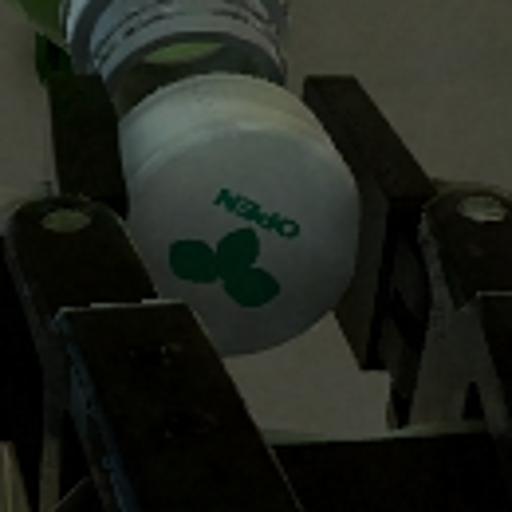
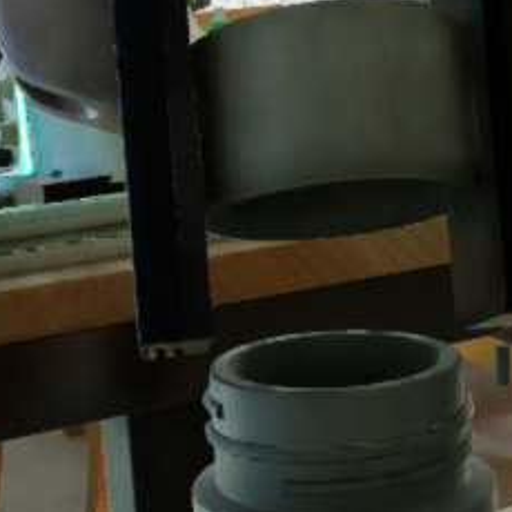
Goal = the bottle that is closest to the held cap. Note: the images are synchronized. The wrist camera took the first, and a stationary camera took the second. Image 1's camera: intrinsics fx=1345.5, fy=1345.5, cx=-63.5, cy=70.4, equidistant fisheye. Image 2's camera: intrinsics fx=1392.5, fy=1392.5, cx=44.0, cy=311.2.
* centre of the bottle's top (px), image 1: [192, 106]
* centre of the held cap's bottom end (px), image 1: [214, 185]
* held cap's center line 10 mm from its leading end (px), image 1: [228, 219]
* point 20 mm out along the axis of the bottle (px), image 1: [210, 216]
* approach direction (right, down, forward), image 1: [0.03, -0.63, 0.77]
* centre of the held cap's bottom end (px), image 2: [334, 212]
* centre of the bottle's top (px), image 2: [333, 358]
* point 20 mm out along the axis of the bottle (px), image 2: [321, 163]
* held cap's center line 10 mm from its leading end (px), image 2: [324, 115]
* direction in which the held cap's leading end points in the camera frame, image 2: [0.07, 0.99, -0.16]
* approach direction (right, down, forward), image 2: [0.10, 0.97, 0.21]
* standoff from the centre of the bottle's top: 15.0 mm
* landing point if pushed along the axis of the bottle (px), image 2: [342, 357]
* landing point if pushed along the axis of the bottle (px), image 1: [200, 105]
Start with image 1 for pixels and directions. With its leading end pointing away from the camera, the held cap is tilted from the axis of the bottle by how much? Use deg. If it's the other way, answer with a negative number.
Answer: 20.4
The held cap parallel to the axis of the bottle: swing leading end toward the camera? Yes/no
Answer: yes
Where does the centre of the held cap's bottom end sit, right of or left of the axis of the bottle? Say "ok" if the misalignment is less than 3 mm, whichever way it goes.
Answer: ok
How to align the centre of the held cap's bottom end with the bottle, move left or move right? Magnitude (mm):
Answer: left, 1.0 mm
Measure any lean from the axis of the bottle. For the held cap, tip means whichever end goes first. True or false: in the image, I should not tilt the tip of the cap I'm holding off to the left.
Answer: True
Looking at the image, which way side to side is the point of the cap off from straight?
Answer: Left
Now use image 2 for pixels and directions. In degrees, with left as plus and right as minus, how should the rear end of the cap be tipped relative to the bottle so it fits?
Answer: -2.4°
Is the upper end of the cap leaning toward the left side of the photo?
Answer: Yes
